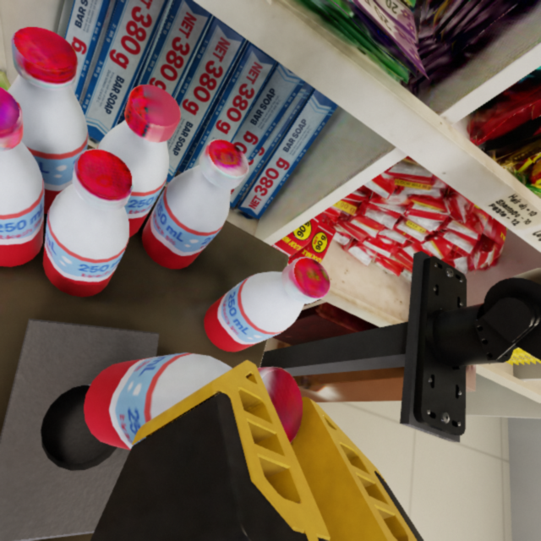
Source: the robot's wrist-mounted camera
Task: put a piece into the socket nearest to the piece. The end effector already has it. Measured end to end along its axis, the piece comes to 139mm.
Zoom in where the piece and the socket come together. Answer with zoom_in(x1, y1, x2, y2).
zoom_in(0, 211, 330, 541)
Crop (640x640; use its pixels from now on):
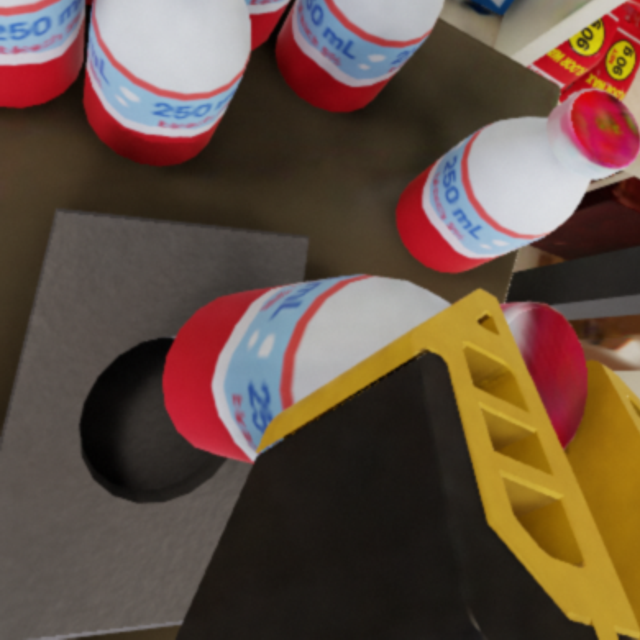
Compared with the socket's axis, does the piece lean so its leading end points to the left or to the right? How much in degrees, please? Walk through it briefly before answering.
Leading end at [234, 370]
50 mm back along its center line: [309, 373]
If it were straight, that would be at [267, 373]
The difference has a component of 43.3 px to the right
At about 3.92 px/mm, that's 43.3 / 3.92 = 11.0 mm
Its rear end leans asin(11.0 / 50) = 13° that way, so its leading end points to the left
Final answer: 13° left
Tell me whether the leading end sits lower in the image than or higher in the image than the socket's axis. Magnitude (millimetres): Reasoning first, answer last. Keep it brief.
Leading end at [234, 370], socket at [165, 416]
Gap along the axis ≈ 11.2 mm
Pushed straight in, it lands at [229, 370]
Its miss has a component of 45.7 px toward the top of the picture
Scale that way ≈ 3.4 px/mm
Offset = 45.7 / 3.4 = 13.4 mm
Final answer: 13.4 mm higher
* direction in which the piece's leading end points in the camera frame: [-0.67, 0.23, 0.70]
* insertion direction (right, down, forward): [-0.49, 0.27, 0.83]
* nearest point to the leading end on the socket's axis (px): [169, 419]
